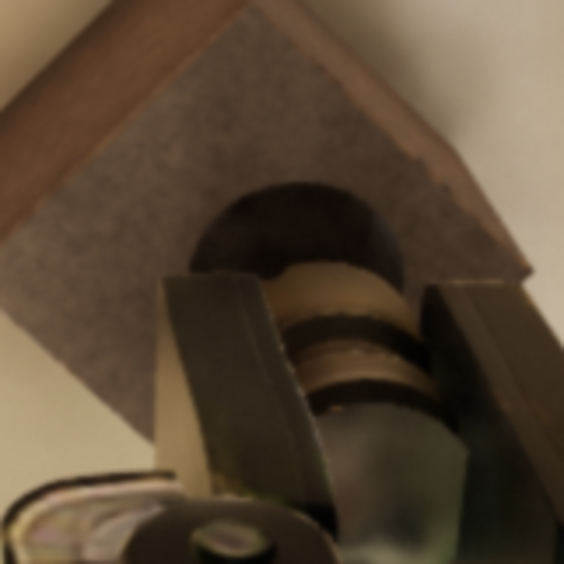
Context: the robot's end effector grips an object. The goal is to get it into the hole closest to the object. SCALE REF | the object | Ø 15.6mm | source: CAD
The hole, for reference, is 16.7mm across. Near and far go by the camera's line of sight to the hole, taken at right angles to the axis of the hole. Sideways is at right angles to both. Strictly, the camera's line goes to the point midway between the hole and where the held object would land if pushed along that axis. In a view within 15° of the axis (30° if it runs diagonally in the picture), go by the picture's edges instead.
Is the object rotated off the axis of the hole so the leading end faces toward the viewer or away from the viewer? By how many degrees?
Toward, 1°

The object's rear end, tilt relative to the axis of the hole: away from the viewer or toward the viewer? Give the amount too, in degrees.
Away, 1°

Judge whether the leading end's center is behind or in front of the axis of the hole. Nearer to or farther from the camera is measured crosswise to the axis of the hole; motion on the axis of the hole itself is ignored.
Behind

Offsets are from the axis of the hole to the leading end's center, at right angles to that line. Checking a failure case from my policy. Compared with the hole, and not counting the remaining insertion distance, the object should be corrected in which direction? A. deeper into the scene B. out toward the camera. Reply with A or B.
B
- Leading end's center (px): [314, 350]
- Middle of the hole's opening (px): [295, 284]
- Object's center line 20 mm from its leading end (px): [360, 484]
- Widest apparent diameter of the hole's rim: 220 px
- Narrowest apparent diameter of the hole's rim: 199 px
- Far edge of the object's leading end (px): [348, 436]
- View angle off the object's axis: 27°
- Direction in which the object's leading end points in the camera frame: [-0.03, -0.32, 0.95]
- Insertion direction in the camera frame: [-0.04, -0.29, 0.95]
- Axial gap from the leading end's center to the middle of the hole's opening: 7.6 mm
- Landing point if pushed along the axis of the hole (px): [298, 309]
